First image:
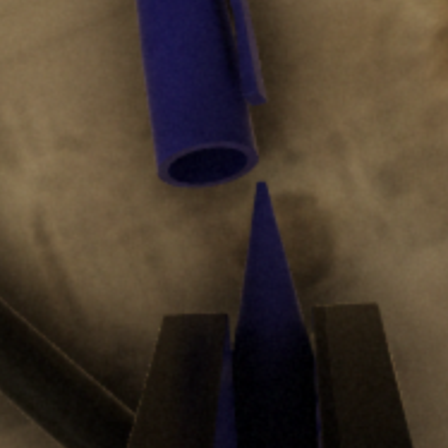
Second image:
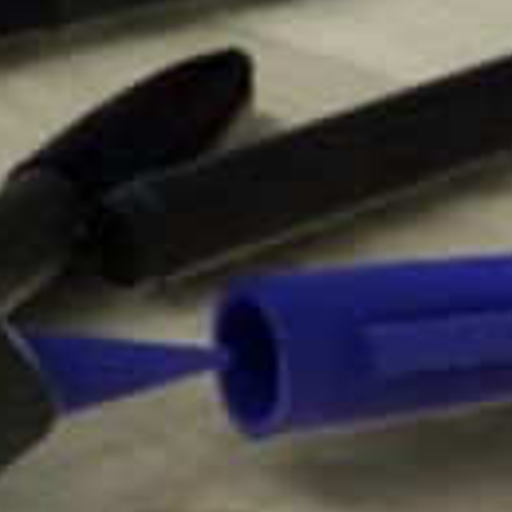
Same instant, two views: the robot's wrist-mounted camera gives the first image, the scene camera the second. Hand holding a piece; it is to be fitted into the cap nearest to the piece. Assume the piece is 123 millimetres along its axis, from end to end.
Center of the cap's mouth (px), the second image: [248, 360]
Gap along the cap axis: 4.5 mm
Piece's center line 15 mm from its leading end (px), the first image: [269, 315]
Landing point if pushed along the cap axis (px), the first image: [254, 145]
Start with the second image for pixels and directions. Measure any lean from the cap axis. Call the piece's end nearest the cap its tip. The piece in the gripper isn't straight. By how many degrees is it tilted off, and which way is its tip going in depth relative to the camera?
7°, tip toward the camera
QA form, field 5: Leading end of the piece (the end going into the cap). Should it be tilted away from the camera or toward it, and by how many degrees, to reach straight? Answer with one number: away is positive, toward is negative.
7°
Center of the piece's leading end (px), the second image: [231, 357]
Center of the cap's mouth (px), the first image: [208, 166]
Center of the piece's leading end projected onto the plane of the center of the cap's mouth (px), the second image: [289, 349]
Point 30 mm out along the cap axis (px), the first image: [251, 423]
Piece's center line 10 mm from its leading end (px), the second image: [89, 372]
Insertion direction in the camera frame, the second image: [0.86, -0.17, 0.48]
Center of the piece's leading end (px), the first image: [261, 182]
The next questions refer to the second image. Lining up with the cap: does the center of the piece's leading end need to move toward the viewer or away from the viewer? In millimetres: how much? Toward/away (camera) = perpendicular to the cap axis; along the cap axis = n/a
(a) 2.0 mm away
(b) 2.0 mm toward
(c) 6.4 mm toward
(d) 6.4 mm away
d
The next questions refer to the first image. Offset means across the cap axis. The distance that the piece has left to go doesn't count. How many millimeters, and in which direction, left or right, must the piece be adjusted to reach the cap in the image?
5.6 mm, left
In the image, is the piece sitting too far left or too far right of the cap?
Right
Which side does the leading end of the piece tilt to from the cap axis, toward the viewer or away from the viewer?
Toward
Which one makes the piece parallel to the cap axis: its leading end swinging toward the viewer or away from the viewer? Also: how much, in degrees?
2 deg away
